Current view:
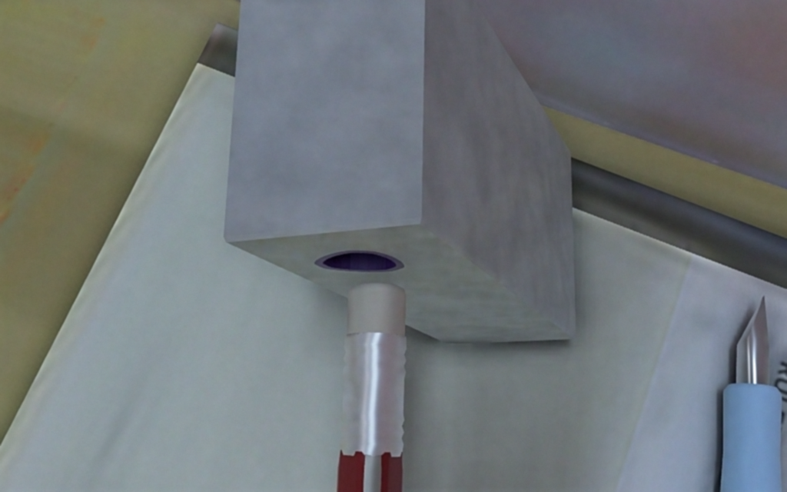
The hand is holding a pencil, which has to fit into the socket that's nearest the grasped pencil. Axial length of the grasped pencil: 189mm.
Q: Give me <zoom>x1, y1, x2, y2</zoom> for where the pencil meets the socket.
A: <zoom>200, 170, 480, 450</zoom>
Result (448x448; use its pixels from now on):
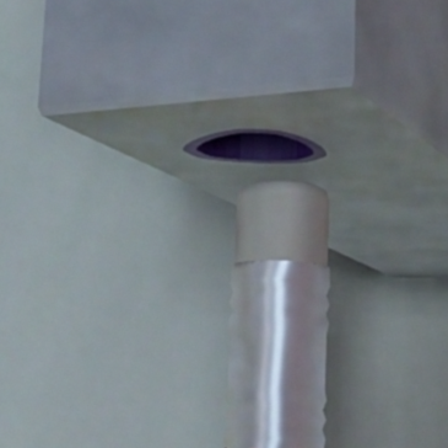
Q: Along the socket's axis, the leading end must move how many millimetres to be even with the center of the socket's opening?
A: 2.7 mm
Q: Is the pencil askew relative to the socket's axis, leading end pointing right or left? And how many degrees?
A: 1° right
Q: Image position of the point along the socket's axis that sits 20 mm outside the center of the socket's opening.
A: x=246, y=428
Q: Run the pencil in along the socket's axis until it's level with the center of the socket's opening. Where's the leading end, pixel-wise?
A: x=285, y=148
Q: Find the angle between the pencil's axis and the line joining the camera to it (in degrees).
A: 82
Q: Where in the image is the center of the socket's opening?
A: x=255, y=148
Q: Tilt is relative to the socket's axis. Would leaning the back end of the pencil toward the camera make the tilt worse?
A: No
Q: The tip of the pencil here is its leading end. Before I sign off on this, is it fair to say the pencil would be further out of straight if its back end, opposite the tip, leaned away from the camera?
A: Yes
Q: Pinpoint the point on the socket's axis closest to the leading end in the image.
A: x=254, y=183
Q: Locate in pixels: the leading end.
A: x=284, y=184
